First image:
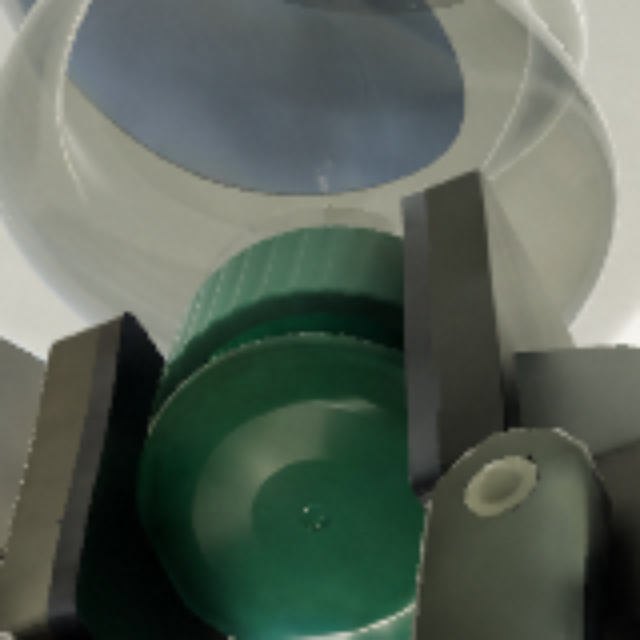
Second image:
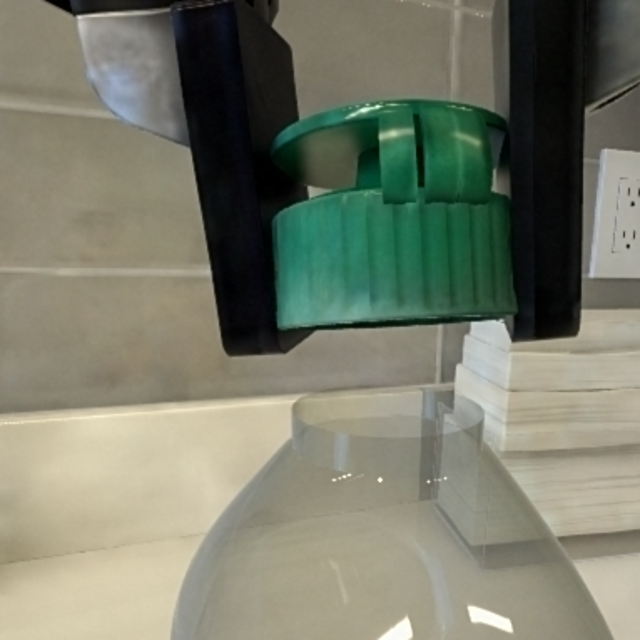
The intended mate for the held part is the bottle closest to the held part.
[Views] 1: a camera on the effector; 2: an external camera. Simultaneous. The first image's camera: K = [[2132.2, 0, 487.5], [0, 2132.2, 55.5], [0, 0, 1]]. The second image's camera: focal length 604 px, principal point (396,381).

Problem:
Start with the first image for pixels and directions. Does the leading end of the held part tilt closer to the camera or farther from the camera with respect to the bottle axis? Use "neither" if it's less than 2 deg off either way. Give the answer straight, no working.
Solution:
Farther

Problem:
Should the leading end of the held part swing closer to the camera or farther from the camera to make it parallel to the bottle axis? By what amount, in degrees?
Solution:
Closer, 6 deg

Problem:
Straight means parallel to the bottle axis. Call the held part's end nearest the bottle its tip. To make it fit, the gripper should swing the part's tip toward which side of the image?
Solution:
Left

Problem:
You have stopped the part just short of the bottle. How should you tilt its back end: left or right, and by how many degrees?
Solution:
Right, 8°

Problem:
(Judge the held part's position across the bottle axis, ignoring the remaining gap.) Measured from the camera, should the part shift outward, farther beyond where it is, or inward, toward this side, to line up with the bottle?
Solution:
Outward

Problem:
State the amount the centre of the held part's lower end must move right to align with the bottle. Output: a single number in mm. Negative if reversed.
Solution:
-0.6
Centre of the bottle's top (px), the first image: (326,315)
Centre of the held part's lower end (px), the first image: (341,381)
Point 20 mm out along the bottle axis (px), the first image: (341,440)
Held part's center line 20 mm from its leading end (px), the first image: (318,503)
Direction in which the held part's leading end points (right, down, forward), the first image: [0.03, -0.33, 0.94]
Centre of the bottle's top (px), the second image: (387,440)
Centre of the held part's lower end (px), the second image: (402,323)
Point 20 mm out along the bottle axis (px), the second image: (391,275)
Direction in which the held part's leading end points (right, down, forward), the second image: [0.06, 1.00, 0.06]
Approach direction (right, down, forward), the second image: [-0.03, 0.97, 0.23]
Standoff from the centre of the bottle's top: 14.3 mm
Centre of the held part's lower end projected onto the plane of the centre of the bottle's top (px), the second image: (399,437)
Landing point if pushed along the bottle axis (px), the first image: (330,296)

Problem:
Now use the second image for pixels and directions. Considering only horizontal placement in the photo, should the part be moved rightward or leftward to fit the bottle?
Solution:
It should be moved leftward.
